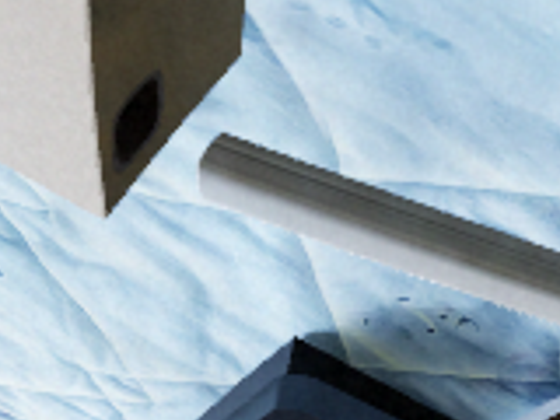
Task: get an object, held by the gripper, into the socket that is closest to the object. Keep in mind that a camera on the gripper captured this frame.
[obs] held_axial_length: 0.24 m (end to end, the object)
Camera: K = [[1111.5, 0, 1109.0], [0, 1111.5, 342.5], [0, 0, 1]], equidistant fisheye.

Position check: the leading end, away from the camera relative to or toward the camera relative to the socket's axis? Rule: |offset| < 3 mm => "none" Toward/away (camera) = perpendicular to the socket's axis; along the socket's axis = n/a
toward

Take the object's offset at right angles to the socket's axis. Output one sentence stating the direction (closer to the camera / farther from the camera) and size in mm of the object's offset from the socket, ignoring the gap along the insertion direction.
The object is 4.4 mm closer to the camera.

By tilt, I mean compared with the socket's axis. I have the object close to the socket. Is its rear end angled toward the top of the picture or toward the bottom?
Top

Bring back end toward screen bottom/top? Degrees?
Toward screen bottom, 5°

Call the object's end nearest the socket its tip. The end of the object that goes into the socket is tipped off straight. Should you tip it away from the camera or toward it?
toward

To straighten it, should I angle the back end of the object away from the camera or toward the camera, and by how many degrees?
Away from the camera, 3 degrees
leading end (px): (208, 164)
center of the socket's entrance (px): (137, 121)
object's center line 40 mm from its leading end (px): (491, 265)
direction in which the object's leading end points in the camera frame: [-0.88, -0.30, -0.37]
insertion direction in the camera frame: [-0.82, -0.39, -0.41]
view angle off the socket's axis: 64°
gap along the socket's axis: 14.3 mm
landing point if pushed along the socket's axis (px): (122, 119)
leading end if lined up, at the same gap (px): (221, 164)
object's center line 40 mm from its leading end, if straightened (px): (482, 297)
